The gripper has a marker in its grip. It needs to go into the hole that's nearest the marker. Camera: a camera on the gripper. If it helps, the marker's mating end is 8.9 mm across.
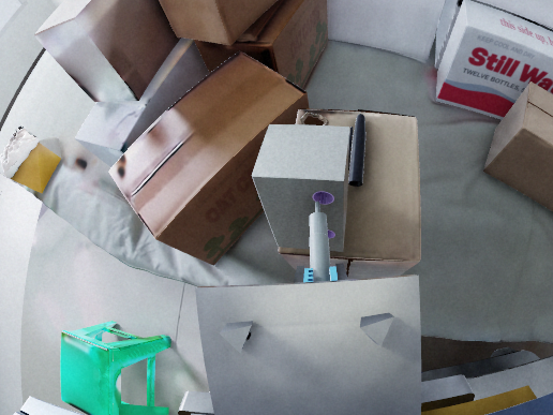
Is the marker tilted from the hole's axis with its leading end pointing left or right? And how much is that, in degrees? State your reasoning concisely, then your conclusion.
Leading end at [317, 201]
30 mm back along its center line: [319, 252]
If it were straight, that would be at [309, 252]
The difference has a component of 9.9 px right
At about 2.05 px/mm, that's 9.9 / 2.05 = 4.8 mm
Its back end leans asin(4.8 / 30) = 9° that way, so its leading end points left
Final answer: Left, 9 degrees
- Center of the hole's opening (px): [323, 198]
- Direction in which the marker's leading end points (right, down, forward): [-0.09, -0.88, 0.47]
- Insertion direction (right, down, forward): [0.07, -0.87, 0.49]
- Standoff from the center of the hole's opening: 3.4 mm
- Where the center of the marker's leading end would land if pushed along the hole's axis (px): [318, 196]
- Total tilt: 9 degrees
